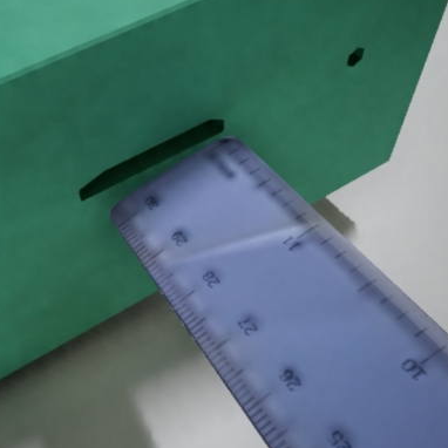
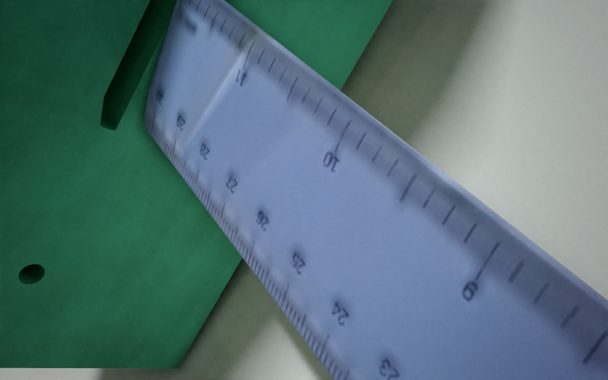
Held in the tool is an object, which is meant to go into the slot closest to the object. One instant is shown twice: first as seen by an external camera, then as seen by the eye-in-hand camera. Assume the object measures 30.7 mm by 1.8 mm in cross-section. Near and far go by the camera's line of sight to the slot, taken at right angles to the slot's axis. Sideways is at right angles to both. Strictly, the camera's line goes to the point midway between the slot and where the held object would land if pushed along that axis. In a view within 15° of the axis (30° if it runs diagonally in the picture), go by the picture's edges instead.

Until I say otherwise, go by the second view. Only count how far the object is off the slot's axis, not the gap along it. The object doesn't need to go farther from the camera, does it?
No, it doesn't.

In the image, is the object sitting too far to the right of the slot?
Yes

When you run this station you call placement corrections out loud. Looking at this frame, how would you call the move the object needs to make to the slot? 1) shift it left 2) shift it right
1

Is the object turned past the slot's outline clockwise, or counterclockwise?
counterclockwise

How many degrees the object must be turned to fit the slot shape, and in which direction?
11° clockwise

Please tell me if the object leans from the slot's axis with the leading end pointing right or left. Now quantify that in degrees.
right, 1 degree

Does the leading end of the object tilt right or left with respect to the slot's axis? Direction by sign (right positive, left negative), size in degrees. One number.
1
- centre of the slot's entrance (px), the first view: [154, 156]
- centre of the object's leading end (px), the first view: [166, 170]
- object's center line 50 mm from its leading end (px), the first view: [345, 377]
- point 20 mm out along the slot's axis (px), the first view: [212, 222]
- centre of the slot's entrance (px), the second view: [141, 49]
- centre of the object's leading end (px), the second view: [163, 53]
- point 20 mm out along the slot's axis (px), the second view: [184, 95]
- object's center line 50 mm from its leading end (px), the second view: [297, 196]
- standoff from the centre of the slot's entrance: 2.2 mm
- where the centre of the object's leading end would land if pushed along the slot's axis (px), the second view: [158, 49]
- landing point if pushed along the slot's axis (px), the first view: [160, 164]

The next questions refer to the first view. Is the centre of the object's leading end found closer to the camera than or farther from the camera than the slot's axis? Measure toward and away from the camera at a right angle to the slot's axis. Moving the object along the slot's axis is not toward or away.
farther

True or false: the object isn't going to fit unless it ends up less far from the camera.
True
